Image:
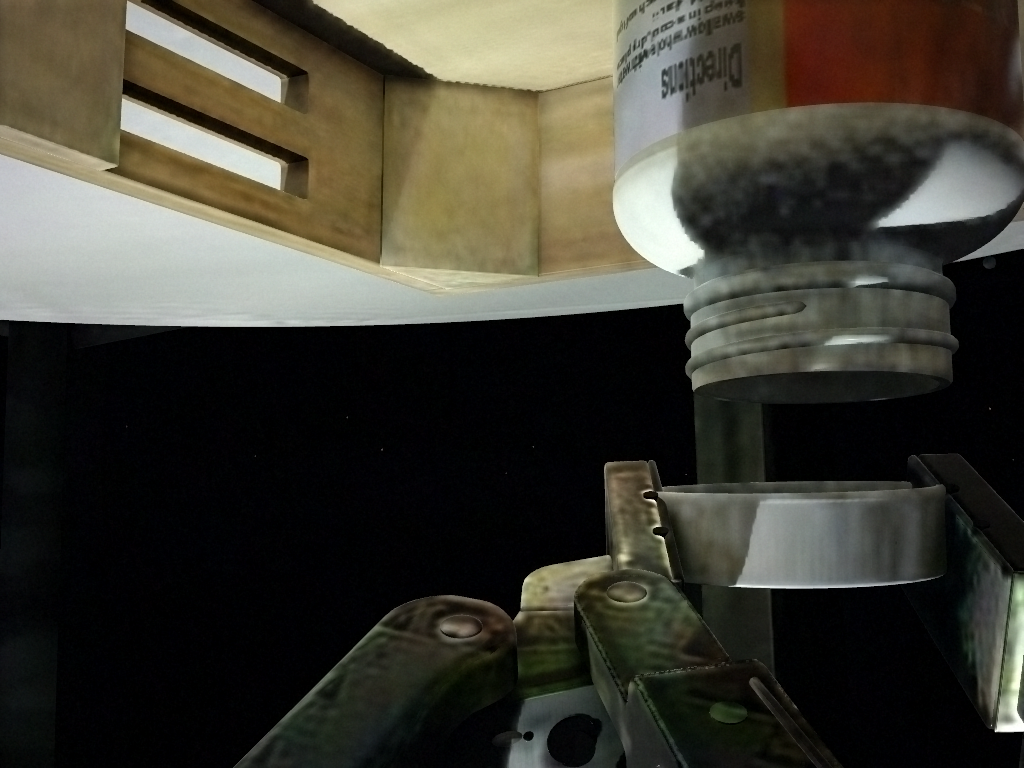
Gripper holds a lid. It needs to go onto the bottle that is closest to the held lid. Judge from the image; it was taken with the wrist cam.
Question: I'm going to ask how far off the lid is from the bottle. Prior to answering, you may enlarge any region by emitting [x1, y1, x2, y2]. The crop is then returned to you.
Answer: [450, 200, 1010, 760]
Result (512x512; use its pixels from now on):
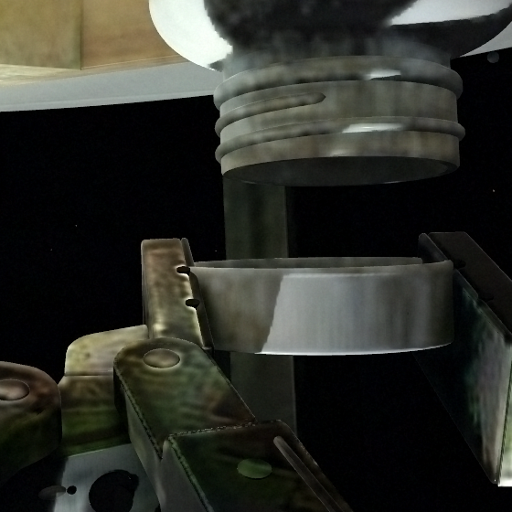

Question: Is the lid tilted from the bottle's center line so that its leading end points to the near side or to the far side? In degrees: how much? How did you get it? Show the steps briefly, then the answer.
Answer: If it were straight, the lid would be seen about 87° from end-on
It's seen about 92° from end-on
Its back end leans 92 - 87 = 5° to the far side, so its leading end points to the near side
So: 5 degrees to the near side

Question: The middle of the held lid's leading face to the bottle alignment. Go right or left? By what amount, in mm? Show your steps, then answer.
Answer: Leading end at (311, 262), bottle at (337, 172)
Gap along the axis ≈ 13.4 mm
Pushed straight on, it lands at (308, 173)
Its miss has a component of 28.7 px left
Scale that way ≈ 6.8 px/mm
Offset = 28.7 / 6.8 = 4.2 mm
So: 4.2 mm right
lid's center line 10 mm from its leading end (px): (314, 329)
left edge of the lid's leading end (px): (179, 264)
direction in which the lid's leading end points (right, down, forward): [-0.03, -1.00, 0.05]
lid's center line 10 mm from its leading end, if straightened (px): (313, 329)
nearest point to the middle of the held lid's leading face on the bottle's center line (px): (340, 261)
